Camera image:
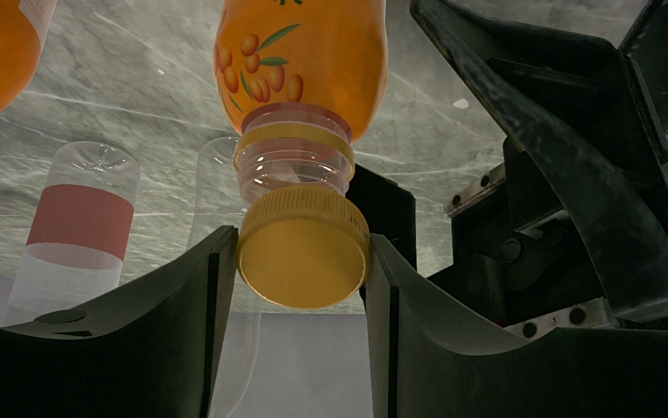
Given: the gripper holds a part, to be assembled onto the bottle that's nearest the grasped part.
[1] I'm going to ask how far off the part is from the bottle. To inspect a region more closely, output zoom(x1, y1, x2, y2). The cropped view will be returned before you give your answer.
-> zoom(160, 70, 420, 330)
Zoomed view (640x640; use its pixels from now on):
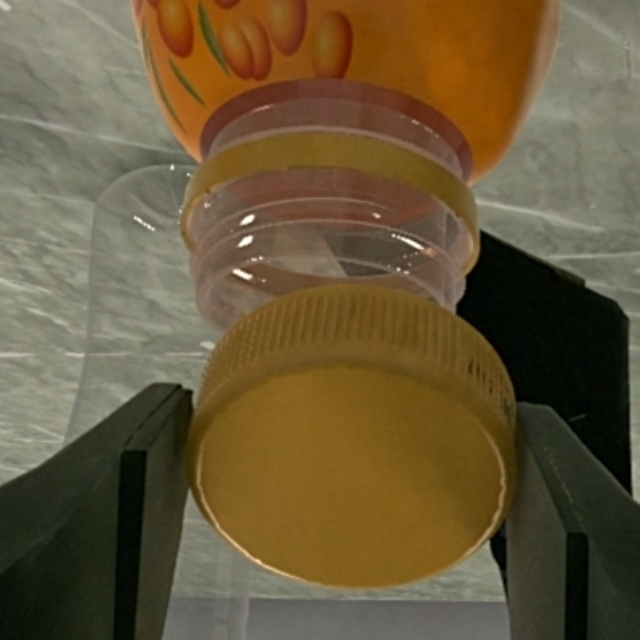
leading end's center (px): [357, 414]
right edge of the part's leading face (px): [513, 427]
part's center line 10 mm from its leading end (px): [352, 468]
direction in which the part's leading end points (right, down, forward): [0.02, -0.61, 0.79]
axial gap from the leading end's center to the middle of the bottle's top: 13.7 mm
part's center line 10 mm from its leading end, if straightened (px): [352, 489]
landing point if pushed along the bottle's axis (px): [363, 316]
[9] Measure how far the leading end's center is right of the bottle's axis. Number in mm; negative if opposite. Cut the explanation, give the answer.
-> 5.0
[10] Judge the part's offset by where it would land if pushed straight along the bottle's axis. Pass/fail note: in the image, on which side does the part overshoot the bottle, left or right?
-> Right
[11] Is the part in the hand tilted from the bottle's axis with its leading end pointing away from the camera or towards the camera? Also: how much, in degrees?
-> away, 29°
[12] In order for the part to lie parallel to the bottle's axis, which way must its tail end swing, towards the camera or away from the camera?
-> away
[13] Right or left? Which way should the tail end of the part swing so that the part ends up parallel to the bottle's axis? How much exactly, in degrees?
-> right, 2°
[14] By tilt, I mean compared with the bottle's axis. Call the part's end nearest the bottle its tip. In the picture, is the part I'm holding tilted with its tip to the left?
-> No
